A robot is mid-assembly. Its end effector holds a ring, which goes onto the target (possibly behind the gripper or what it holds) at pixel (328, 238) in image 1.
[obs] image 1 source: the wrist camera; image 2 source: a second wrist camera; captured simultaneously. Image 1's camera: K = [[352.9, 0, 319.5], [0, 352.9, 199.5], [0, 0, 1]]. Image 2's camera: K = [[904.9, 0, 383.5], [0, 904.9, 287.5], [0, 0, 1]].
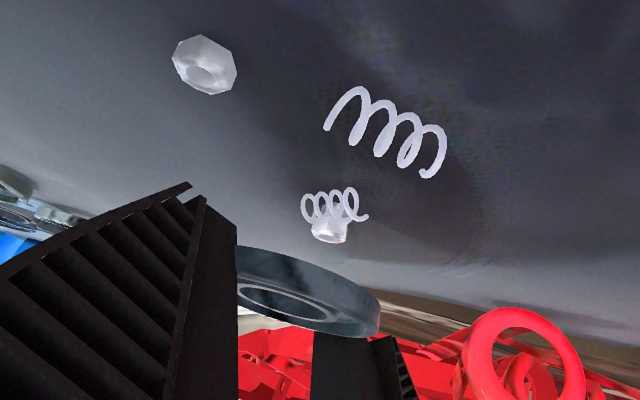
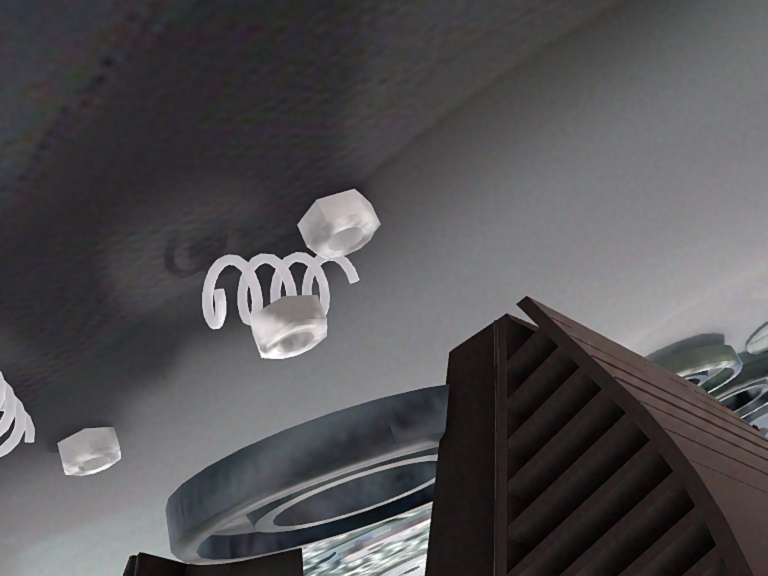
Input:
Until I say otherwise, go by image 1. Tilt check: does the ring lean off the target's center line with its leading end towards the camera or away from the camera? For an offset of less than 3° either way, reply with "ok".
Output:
Away

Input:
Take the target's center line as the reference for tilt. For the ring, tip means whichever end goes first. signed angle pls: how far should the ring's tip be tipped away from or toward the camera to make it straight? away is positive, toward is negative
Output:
-5.2°

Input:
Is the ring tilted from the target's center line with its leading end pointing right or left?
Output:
Right

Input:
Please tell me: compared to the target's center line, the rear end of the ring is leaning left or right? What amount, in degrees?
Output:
Left, 3.5°

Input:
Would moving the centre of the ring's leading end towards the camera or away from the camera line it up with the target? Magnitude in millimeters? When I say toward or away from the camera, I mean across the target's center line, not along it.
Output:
Away, 0.4 mm

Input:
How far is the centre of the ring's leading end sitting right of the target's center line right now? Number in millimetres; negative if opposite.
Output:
-7.2

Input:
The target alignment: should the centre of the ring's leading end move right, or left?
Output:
Right

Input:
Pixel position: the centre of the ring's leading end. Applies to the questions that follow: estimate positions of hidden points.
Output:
x=289, y=285

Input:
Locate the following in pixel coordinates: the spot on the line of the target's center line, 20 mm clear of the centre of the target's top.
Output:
x=311, y=313

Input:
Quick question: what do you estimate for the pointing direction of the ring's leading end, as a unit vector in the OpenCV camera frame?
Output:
[0.27, -0.85, 0.46]

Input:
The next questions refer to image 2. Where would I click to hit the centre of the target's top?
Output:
x=295, y=341

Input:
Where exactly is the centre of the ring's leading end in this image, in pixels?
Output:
x=349, y=457

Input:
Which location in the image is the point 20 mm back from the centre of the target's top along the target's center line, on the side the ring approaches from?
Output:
x=353, y=484

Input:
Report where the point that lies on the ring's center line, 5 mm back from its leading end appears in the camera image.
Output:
x=361, y=494

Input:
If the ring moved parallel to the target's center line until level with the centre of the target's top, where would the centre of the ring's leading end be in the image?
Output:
x=309, y=359

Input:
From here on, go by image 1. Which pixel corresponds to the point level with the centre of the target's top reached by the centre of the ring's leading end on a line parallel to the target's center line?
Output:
x=302, y=231

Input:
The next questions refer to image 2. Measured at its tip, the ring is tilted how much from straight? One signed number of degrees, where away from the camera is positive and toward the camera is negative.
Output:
-4.3°
